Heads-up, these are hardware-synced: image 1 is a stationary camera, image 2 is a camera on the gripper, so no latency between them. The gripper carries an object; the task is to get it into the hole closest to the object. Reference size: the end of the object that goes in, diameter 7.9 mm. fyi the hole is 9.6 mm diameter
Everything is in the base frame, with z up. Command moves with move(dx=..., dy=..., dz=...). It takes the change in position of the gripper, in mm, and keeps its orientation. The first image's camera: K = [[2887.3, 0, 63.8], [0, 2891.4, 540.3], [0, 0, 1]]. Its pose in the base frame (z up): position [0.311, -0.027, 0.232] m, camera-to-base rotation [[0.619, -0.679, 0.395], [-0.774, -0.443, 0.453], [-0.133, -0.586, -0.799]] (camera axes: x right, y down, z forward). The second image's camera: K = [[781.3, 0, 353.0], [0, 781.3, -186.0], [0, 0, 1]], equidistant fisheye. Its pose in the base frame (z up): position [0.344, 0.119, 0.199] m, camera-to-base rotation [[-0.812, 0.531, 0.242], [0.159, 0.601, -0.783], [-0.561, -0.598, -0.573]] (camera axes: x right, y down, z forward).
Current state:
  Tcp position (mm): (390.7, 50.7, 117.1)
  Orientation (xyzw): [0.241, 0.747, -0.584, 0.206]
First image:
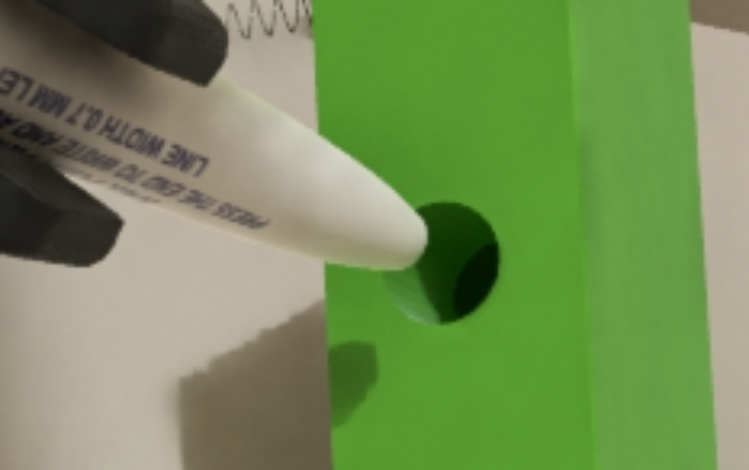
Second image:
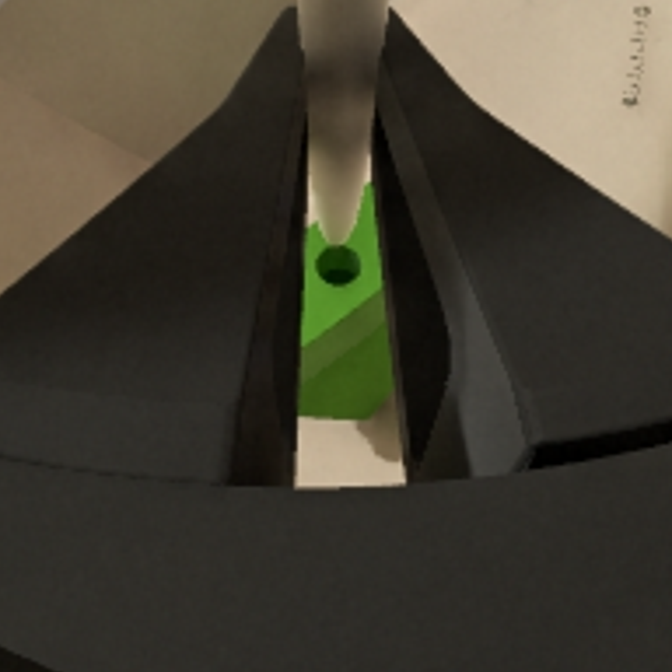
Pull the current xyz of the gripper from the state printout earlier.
(390.7, 50.7, 117.1)
